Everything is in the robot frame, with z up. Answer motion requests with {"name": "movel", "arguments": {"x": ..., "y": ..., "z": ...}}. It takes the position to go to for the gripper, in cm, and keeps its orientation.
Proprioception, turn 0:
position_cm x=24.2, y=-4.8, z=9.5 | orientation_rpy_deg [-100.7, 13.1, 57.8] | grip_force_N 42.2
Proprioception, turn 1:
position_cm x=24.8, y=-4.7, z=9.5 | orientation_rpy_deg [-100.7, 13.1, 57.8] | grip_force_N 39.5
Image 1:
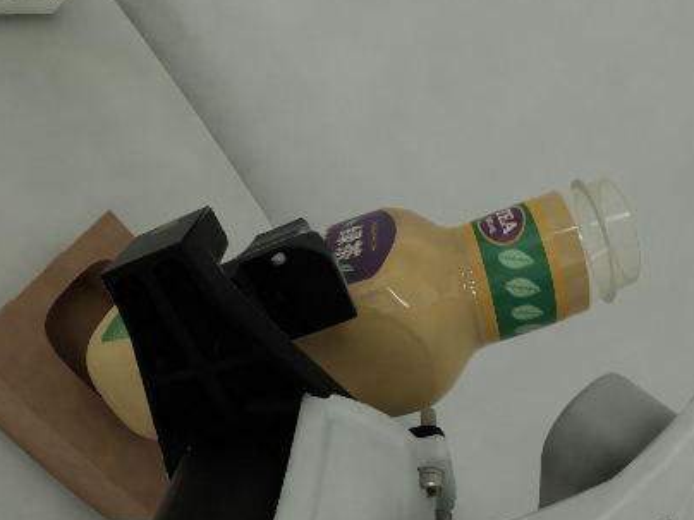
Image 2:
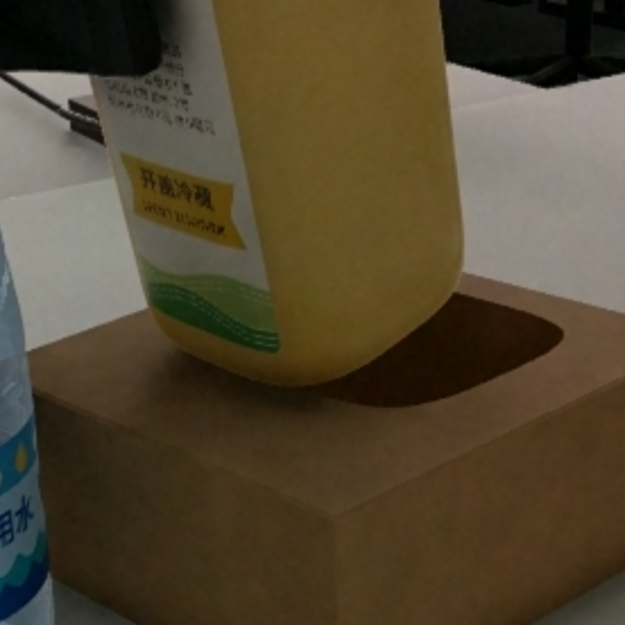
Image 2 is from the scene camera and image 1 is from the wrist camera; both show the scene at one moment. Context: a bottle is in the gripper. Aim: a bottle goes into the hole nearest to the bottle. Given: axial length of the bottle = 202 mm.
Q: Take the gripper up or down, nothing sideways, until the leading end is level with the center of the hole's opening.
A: {"name": "movel", "arguments": {"x": 24.8, "y": -4.7, "z": 8.6}}

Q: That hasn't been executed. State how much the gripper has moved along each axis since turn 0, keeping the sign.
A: x=0.6, y=0.1, z=0.0
